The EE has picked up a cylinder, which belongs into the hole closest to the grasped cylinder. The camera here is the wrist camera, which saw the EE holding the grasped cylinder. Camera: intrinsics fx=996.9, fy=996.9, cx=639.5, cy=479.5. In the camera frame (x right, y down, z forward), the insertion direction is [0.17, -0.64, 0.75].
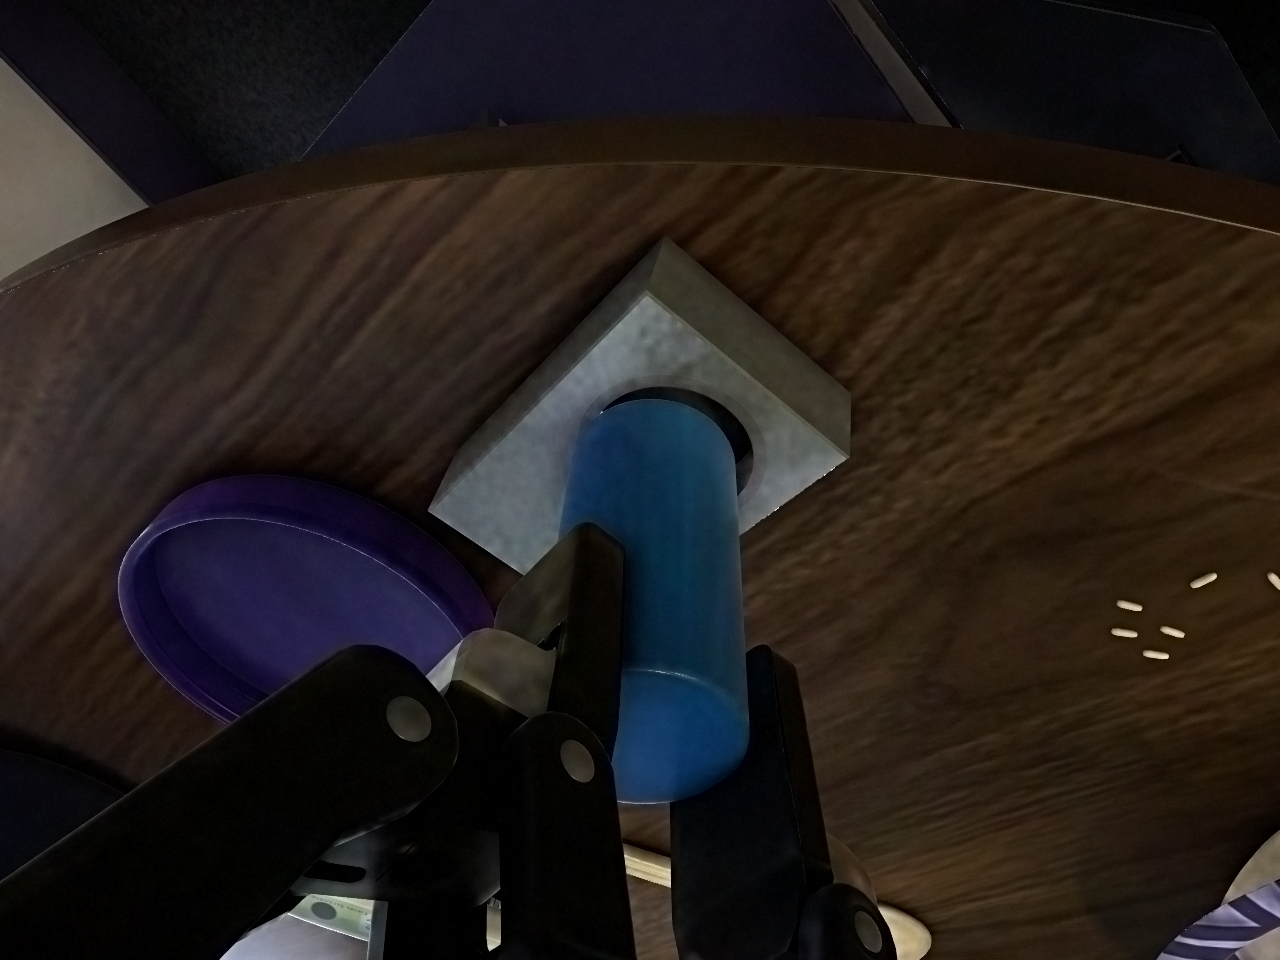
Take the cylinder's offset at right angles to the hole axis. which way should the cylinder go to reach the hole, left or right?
right
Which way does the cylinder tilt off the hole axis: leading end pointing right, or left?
Left
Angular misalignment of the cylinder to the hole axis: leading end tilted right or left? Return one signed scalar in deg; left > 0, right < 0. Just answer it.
+7
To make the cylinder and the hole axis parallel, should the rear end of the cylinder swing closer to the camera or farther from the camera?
Farther
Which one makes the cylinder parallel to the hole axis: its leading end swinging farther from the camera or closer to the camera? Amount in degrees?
4° closer
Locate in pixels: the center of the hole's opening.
x=670, y=454
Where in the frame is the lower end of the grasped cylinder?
x=652, y=465
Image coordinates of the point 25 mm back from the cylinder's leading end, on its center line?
x=647, y=560
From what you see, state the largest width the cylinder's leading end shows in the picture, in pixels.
164
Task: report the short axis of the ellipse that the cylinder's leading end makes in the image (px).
130
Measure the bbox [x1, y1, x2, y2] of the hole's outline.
[590, 386, 753, 516]
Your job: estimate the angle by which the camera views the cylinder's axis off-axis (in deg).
37
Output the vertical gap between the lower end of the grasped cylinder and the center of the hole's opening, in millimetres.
3.9
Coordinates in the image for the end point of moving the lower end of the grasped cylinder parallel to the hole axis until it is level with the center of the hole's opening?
x=656, y=451
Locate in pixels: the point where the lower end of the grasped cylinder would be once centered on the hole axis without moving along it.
x=667, y=468
